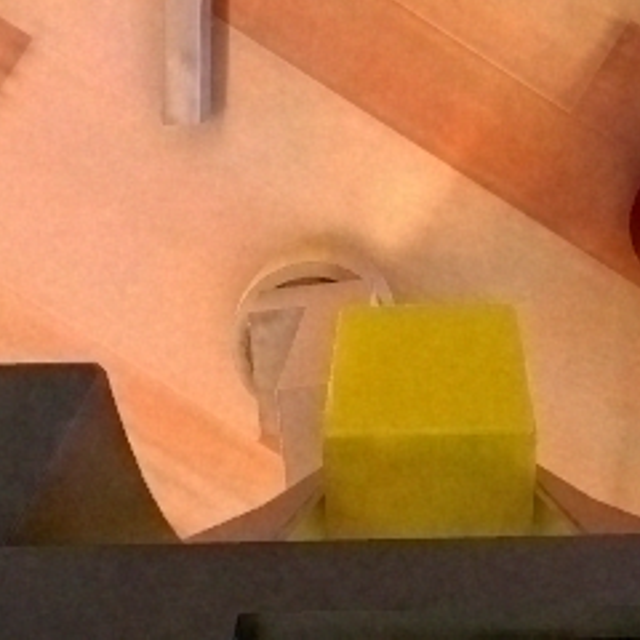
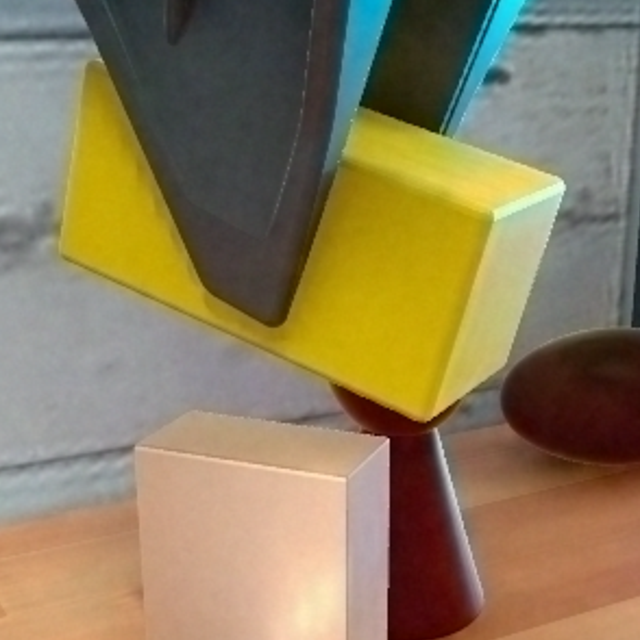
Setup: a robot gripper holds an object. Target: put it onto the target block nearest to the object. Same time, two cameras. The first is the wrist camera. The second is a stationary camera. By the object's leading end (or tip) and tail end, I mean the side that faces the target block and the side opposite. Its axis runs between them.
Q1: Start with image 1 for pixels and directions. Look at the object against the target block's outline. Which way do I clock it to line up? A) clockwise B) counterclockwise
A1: B
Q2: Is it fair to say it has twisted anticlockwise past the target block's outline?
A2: No
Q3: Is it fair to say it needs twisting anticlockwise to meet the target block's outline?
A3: Yes
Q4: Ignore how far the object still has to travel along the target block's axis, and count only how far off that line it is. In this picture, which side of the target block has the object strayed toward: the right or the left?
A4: It has strayed toward the right.
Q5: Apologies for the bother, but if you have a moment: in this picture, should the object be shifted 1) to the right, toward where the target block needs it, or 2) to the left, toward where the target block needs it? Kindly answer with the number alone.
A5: 2
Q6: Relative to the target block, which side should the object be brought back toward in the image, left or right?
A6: Left
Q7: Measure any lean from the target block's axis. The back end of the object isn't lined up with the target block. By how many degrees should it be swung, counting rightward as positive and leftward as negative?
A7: -1.6°
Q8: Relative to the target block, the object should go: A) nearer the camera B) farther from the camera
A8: B
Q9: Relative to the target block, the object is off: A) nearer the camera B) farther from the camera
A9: A
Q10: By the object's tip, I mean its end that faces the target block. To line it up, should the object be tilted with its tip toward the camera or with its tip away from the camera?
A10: Tilt it 15.5° with its tip away from the camera.
